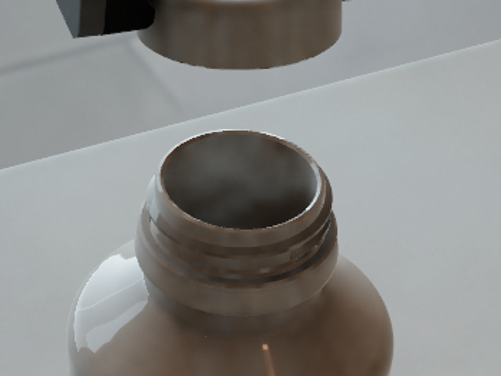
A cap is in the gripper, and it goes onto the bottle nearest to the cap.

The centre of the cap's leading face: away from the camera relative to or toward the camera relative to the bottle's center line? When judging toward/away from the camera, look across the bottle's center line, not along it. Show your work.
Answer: Lower end at [239, 29], bottle at [240, 178]
Gap along the axis ≈ 30.5 mm
Pushed straight on, it lands at [231, 158]
Its miss has a component of 19.5 px away from the camera
Scale that way ≈ 3.16 px/mm
Offset = 19.5 / 3.16 = 6.2 mm
Answer: Away
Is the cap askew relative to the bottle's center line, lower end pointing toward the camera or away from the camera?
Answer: Toward
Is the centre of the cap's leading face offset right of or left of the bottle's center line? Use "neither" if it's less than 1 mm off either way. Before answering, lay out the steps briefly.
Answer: Lower end at [239, 29], bottle at [240, 178]
Gap along the axis ≈ 30.5 mm
Pushed straight on, it lands at [231, 158]
Its miss has a component of 10.3 px left
Scale that way ≈ 5.15 px/mm
Offset = 10.3 / 5.15 = 2.0 mm
Answer: Left
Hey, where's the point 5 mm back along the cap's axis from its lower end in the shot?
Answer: [238, 4]
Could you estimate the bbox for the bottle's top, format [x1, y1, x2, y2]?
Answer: [154, 127, 326, 233]
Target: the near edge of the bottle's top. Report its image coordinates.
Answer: [237, 233]
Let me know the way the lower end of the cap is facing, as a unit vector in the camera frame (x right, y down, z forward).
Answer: [-0.02, 0.87, 0.50]
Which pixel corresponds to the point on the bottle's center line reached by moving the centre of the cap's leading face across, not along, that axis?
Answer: [248, 49]
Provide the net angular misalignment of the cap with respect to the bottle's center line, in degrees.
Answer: 12°
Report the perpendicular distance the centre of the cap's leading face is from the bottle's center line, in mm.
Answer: 6.5 mm
